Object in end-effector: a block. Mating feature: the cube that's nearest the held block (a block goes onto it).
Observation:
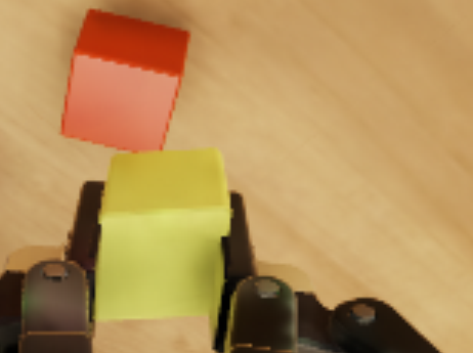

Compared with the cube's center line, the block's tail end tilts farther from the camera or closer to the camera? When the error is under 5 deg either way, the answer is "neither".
Closer

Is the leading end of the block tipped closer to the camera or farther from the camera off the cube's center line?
Farther

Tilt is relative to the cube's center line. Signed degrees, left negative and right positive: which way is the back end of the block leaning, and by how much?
+3°

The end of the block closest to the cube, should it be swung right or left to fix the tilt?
It should be swung right.
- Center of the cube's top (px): (118, 107)
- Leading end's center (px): (159, 199)
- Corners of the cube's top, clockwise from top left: (71, 50), (183, 75), (160, 160), (58, 137)
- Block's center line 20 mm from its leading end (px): (158, 236)
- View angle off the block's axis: 26 deg
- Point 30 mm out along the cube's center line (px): (100, 170)
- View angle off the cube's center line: 36 deg
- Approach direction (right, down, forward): [0.16, -0.62, 0.77]
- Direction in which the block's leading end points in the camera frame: [0.06, -0.40, 0.91]
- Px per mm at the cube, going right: 3.3
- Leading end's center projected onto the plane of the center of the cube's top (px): (174, 116)
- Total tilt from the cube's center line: 16 deg
